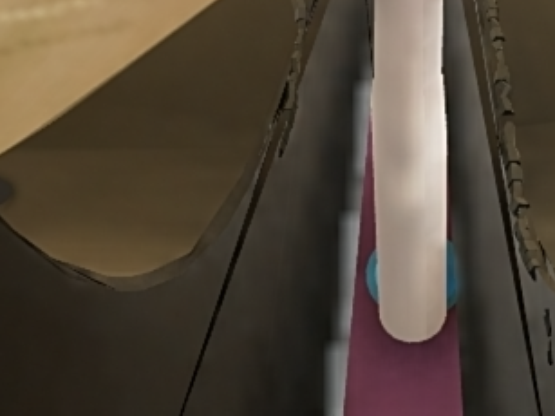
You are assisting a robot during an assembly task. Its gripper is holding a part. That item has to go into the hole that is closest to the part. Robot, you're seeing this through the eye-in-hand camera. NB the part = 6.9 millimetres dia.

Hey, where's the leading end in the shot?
(412, 314)
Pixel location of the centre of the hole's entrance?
(416, 273)
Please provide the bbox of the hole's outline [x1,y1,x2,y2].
[375, 237, 458, 311]
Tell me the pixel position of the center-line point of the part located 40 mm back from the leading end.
(407, 53)
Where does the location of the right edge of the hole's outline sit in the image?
(458, 272)
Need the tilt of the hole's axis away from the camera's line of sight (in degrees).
32°
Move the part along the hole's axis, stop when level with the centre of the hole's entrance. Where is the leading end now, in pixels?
(413, 326)
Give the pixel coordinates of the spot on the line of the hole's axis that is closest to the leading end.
(416, 261)
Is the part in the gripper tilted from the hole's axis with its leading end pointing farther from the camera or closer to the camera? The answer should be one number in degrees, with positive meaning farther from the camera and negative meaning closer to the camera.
-3
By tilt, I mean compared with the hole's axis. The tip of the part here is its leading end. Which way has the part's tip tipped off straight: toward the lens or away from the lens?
Toward the lens, by 3°.
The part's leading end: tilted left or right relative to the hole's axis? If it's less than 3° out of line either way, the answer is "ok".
ok
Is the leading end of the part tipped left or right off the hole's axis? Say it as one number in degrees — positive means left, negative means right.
0
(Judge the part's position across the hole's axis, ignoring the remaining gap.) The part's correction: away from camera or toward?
Away from the camera.
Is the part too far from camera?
No
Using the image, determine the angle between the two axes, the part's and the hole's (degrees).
3°
